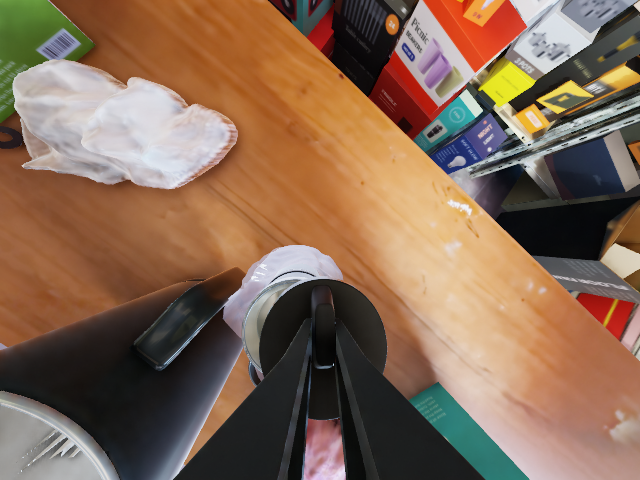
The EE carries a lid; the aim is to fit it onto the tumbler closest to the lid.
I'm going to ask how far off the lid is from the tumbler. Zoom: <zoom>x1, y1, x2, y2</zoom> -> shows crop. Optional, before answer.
<zoom>160, 230, 410, 480</zoom>
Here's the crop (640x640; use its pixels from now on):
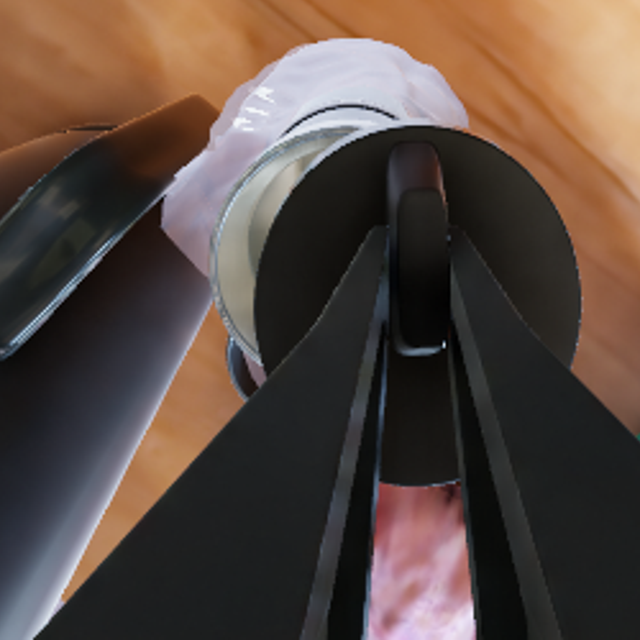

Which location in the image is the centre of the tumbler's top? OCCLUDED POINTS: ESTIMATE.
(344, 259)

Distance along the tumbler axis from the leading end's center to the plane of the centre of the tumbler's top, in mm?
9 mm

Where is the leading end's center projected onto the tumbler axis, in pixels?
(343, 277)

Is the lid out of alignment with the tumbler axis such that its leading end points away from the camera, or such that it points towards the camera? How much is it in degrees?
Away, 14°

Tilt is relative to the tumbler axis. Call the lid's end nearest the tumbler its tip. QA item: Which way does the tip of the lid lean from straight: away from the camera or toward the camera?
The tip leans 14° away from the camera.

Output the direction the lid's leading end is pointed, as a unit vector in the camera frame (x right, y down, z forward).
[-0.06, 0.23, 0.97]

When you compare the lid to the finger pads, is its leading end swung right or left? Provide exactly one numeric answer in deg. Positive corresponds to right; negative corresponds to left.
-3

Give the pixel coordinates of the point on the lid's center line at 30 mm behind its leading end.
(426, 313)

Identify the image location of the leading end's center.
(415, 271)
